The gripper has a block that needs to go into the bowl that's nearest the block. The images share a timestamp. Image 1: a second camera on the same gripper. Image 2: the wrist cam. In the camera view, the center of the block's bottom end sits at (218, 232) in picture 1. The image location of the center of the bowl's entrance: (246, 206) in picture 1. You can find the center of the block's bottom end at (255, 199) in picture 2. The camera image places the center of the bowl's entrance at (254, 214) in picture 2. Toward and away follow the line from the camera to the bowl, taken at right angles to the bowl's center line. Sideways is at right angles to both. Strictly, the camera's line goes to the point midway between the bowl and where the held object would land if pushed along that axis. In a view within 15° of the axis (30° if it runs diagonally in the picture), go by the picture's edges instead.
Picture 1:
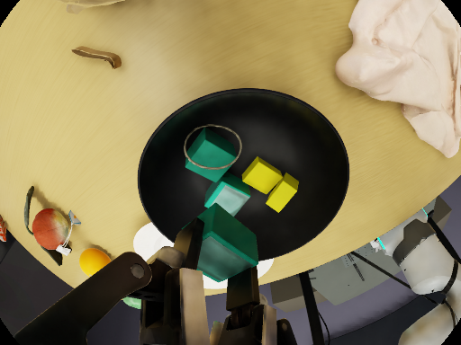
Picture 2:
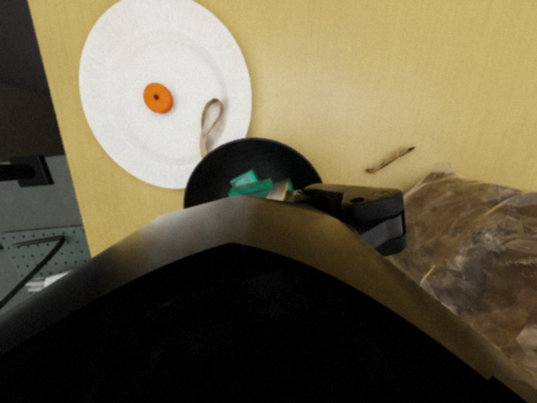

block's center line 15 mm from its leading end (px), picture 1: (217, 247)
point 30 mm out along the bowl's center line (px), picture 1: (249, 237)
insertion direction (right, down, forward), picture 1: [0.00, -0.53, 0.85]
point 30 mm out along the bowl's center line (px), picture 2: (251, 223)
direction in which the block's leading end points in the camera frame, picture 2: [-0.06, -0.26, 0.96]
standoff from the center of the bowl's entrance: 18.6 mm
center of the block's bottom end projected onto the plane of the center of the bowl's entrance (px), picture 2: (257, 195)
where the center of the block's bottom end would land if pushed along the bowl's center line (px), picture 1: (219, 214)
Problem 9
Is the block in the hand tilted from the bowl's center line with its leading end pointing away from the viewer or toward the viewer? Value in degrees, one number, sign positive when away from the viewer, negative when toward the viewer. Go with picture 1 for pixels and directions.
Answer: 6
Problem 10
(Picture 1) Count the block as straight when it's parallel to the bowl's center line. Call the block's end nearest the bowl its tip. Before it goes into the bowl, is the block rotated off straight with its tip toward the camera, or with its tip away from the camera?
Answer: It's rotated with its tip away from the camera.
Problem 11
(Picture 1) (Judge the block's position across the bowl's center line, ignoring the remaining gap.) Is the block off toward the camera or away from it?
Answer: away
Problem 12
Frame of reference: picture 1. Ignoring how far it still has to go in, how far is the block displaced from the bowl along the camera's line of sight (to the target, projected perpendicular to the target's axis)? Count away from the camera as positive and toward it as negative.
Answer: +7.5 mm
